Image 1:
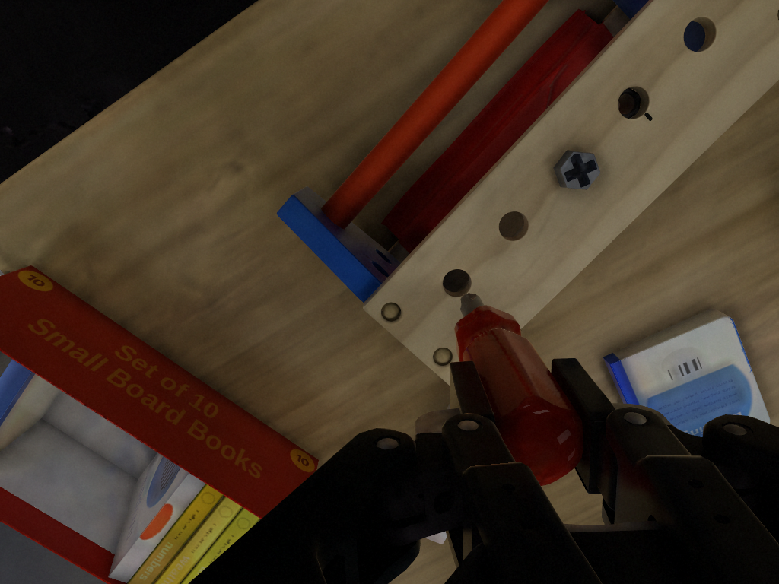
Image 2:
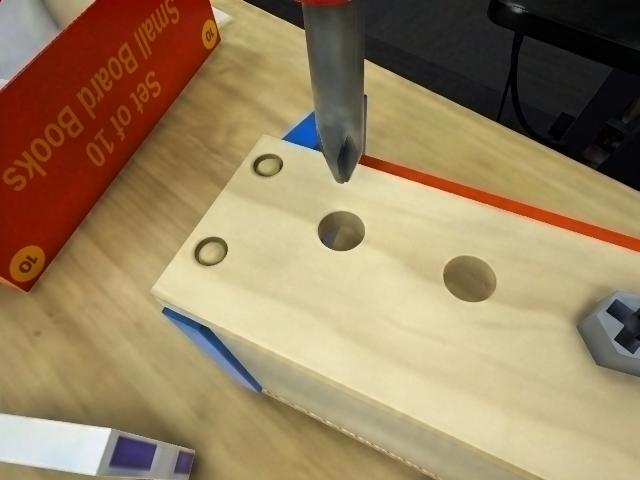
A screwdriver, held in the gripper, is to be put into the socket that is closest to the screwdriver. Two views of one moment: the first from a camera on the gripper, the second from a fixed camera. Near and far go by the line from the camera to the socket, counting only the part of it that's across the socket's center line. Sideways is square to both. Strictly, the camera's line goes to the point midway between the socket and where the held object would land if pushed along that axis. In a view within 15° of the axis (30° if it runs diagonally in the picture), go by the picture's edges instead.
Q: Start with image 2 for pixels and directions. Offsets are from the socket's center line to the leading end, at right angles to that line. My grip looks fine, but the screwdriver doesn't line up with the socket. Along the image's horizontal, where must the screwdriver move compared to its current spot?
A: To the left of it.
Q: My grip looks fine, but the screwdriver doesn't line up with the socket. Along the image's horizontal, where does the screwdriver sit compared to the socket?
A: To the right of it.
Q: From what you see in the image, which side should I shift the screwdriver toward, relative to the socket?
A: The left
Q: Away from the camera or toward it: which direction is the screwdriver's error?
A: Toward the camera.
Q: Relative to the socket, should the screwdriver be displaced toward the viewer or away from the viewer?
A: Away from the viewer
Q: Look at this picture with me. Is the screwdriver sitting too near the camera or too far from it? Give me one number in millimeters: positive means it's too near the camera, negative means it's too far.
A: +1.4 mm
